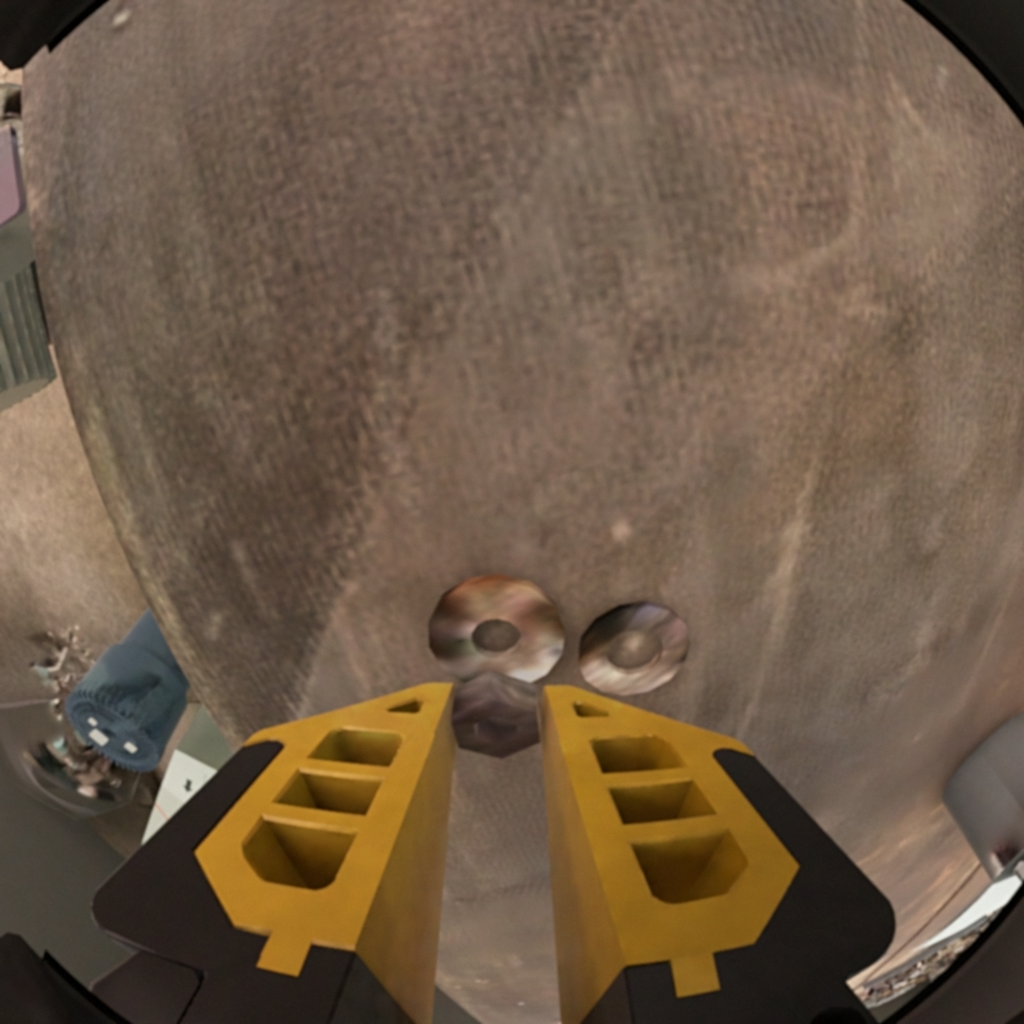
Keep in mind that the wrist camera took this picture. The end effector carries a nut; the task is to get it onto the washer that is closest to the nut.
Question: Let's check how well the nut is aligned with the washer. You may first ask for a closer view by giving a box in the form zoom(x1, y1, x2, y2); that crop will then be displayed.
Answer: zoom(350, 520, 600, 770)
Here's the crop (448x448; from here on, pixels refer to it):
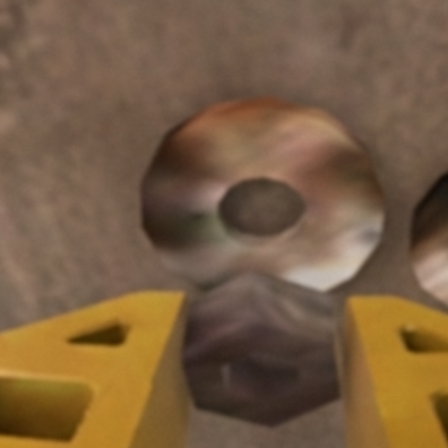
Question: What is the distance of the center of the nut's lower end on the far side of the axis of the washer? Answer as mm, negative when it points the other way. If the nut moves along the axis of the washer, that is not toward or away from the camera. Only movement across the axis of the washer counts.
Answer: 0.4
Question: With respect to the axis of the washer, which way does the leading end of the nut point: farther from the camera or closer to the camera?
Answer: Closer
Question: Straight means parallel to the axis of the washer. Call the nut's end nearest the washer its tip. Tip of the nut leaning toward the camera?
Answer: Yes
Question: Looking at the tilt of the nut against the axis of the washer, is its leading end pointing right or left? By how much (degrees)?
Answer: Right, 1 degree
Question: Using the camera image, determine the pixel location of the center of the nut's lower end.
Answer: (263, 327)
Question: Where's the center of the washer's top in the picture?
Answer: (261, 213)
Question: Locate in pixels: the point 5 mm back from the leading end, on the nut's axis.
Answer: (262, 364)
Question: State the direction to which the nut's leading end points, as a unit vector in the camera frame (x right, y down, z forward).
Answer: [0.00, -0.47, 0.88]
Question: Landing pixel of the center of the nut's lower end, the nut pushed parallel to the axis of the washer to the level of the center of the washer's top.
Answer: (262, 216)
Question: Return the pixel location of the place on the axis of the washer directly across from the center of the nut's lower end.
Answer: (262, 325)
